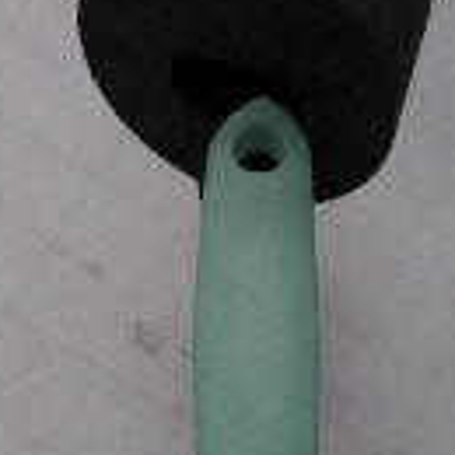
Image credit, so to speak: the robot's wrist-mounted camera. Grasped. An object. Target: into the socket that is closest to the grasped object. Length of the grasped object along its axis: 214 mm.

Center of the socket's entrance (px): [237, 97]
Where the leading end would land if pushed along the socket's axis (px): [264, 101]
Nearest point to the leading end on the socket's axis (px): [234, 106]
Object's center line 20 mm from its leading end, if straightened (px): [223, 238]
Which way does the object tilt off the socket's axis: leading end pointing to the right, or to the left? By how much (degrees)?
15° left
